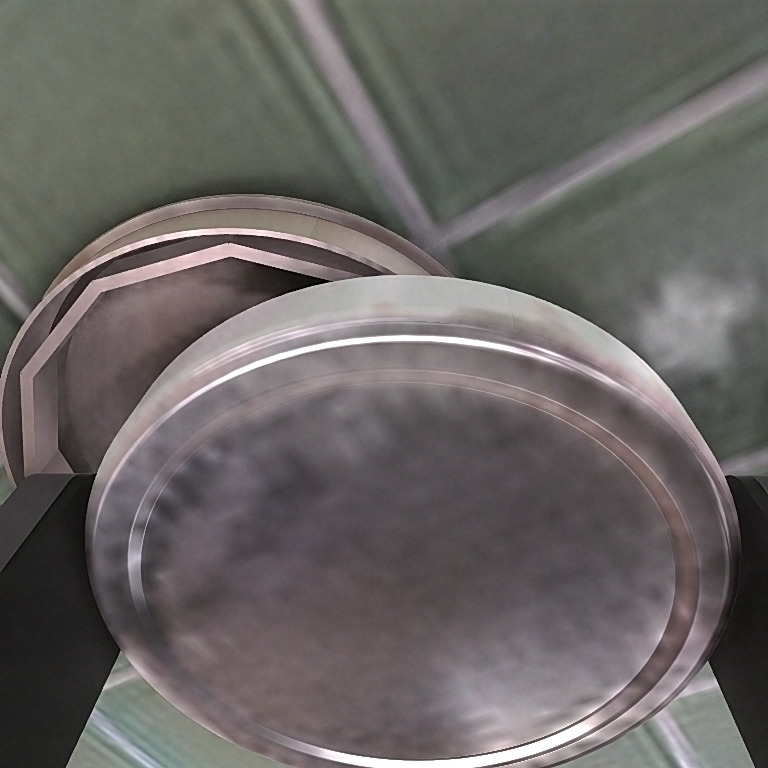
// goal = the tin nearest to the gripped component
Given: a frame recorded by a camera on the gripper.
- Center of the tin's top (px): (261, 481)
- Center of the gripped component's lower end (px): (406, 549)
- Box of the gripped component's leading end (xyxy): [116, 274, 711, 723]
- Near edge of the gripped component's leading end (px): (470, 278)
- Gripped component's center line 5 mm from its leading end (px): (405, 582)
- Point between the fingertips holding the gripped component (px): (406, 539)
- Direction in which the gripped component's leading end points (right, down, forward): [0.05, -0.50, 0.86]
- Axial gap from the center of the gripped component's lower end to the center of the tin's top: 7.8 mm
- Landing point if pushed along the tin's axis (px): (406, 503)
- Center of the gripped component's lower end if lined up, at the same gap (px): (248, 525)

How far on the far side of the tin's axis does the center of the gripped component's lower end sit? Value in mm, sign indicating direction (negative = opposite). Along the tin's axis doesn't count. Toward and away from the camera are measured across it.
+0.2
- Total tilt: 1 degree
